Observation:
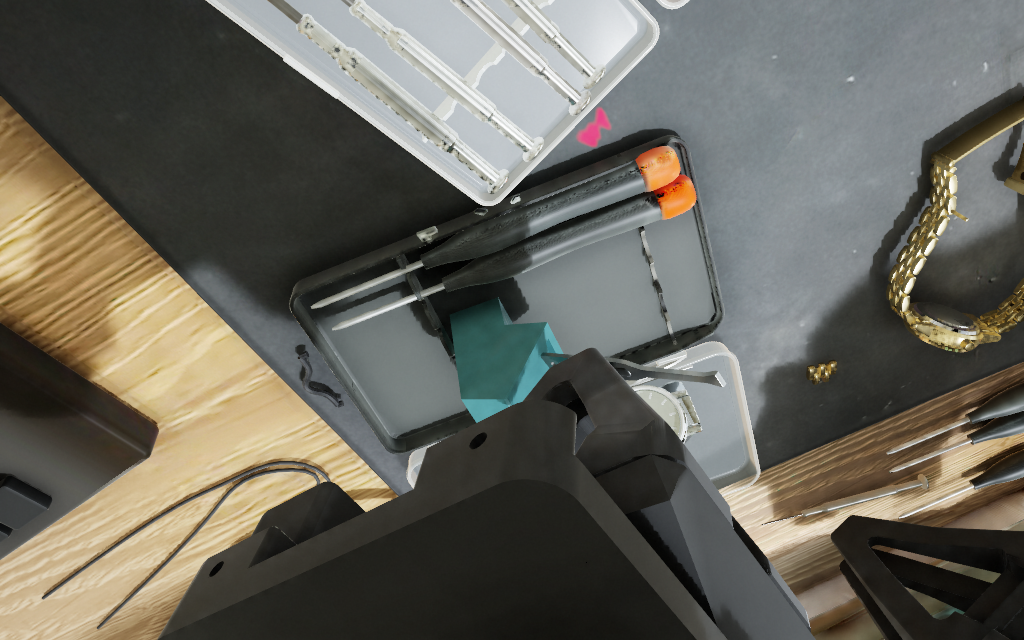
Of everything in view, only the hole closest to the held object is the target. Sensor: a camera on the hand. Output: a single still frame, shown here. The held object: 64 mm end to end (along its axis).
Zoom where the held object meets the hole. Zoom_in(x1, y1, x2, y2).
zoom_in(500, 320, 600, 420)
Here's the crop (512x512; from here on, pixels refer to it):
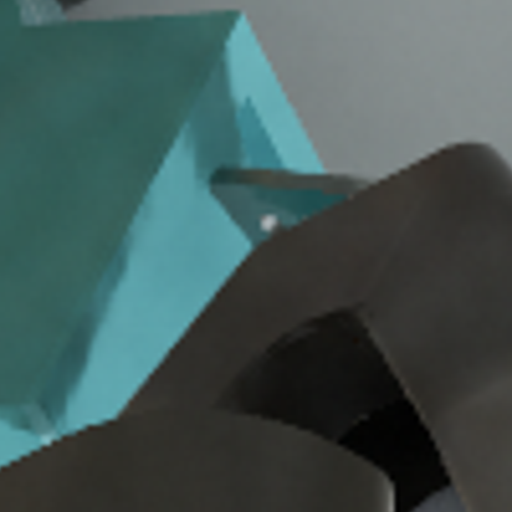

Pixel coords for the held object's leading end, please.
[239, 217]

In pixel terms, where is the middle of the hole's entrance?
[266, 166]

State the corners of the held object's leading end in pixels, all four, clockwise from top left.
[210, 165], [280, 252], [268, 268], [197, 180]

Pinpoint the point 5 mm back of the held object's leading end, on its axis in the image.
[291, 222]

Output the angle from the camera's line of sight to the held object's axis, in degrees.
34°

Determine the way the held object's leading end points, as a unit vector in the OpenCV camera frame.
[-0.52, -0.01, 0.85]

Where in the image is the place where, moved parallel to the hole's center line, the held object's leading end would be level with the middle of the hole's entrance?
[217, 217]

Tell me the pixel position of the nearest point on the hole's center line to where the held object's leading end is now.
[288, 165]

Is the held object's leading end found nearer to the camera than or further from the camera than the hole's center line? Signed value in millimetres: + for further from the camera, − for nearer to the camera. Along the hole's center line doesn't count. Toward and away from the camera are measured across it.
-5.5

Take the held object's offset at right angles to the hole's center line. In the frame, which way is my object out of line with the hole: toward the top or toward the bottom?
bottom

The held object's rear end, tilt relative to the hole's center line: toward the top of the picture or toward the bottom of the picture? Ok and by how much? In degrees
Down, 4°

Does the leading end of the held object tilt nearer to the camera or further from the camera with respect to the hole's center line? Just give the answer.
Further

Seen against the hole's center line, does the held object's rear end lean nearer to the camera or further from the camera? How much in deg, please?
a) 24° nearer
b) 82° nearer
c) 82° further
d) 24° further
a

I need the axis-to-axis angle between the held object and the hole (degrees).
25°
